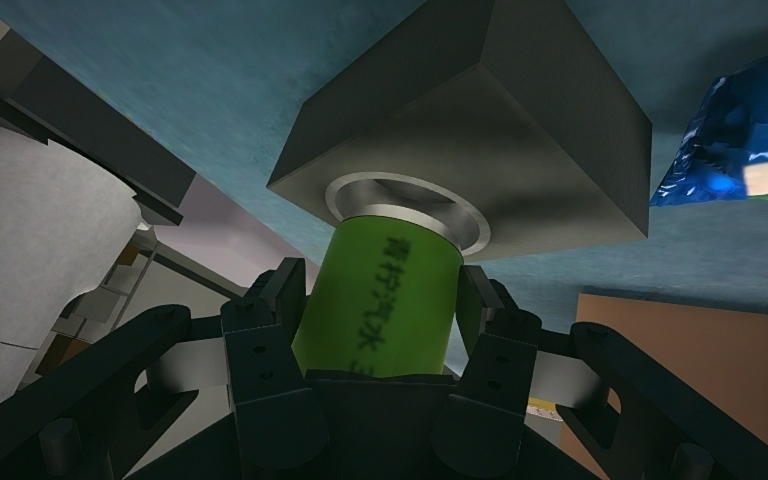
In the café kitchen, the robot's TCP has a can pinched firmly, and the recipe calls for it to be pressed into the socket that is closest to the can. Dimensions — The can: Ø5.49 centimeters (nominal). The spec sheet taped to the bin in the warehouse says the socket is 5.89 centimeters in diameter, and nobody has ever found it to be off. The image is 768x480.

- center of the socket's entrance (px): (405, 221)
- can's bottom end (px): (402, 236)
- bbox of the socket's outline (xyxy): [334, 178, 479, 253]
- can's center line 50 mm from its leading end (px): (368, 353)
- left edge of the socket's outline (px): (334, 200)
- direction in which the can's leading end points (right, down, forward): [0.27, -0.86, 0.43]
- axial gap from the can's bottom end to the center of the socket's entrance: 2.4 mm
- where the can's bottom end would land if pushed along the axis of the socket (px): (403, 231)
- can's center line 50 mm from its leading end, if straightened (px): (368, 354)
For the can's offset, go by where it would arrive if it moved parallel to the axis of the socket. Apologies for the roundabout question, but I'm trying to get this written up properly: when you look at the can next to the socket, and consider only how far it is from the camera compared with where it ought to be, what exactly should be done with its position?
Move it closer to the camera
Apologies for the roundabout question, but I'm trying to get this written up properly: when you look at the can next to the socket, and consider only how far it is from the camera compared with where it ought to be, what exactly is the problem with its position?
It's too far from the camera
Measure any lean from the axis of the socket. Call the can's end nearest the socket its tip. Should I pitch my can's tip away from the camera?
No.
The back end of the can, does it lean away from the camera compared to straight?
No
